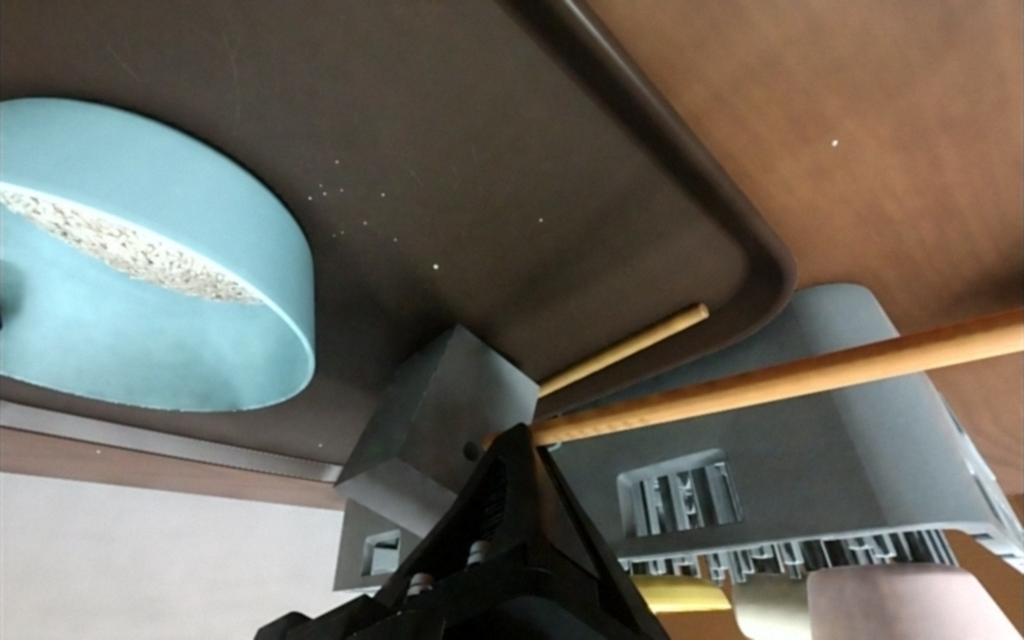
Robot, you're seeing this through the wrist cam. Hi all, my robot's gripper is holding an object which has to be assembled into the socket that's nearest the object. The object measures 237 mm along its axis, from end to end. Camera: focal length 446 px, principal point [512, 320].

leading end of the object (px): [488, 444]
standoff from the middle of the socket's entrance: 12.0 mm
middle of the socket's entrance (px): [471, 451]
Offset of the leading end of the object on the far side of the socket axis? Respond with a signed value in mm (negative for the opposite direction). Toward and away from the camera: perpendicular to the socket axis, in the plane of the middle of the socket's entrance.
-0.3
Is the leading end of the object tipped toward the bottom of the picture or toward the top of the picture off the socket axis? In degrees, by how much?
up, 6.3°
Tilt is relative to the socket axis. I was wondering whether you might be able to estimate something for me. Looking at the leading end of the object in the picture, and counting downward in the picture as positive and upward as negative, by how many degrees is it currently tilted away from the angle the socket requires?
-6.3°
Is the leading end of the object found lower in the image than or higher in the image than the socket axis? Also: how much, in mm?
lower, 0.2 mm
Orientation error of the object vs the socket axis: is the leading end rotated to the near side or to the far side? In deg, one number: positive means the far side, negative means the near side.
2.2
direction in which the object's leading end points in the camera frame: [-0.66, 0.32, 0.68]
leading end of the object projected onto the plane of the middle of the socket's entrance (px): [470, 452]
